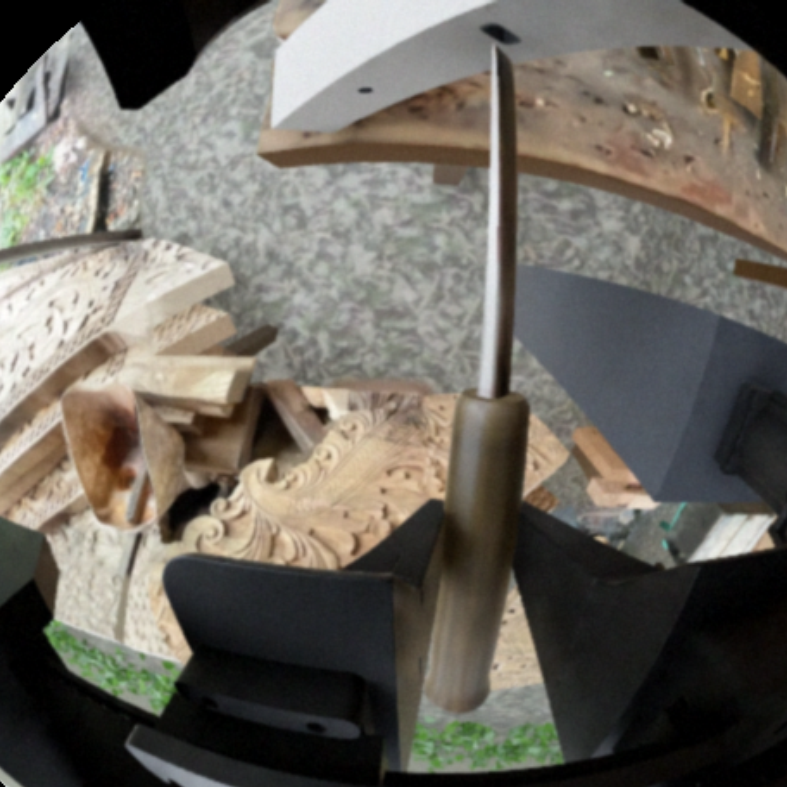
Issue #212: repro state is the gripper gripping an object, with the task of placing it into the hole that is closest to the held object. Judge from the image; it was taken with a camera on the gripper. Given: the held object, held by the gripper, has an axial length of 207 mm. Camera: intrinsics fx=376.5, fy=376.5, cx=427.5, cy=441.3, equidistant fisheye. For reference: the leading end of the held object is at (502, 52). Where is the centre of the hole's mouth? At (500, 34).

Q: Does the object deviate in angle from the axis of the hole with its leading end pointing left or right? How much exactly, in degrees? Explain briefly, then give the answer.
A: Leading end at (502, 52)
50 mm back along its center line: (502, 223)
If it were straight, that would be at (503, 227)
The difference has a component of 0.7 px left
At about 4.3 px/mm, that's 0.7 / 4.3 = 0.2 mm
Its tail end leans asin(0.2 / 50) = 0° that way
=> 0°
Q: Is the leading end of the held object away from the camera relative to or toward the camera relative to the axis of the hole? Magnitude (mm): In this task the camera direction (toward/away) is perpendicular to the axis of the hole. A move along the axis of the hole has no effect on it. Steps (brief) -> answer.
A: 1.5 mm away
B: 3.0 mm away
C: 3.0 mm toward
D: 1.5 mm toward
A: Leading end at (502, 52), hole at (500, 34)
Gap along the axis ≈ 7.5 mm
Pushed straight in, it lands at (501, 31)
Its miss has a component of 2.7 px toward the camera
Scale that way ≈ 1.8 px/mm
Offset = 2.7 / 1.8 = 1.5 mm
=> D
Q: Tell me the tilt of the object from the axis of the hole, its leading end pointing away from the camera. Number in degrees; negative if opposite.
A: 9
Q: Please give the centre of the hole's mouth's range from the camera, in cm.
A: 11.7 cm
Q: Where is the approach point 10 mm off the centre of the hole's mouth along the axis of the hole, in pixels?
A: (501, 62)
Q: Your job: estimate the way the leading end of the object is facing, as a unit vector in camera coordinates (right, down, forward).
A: [0.03, -0.94, -0.35]
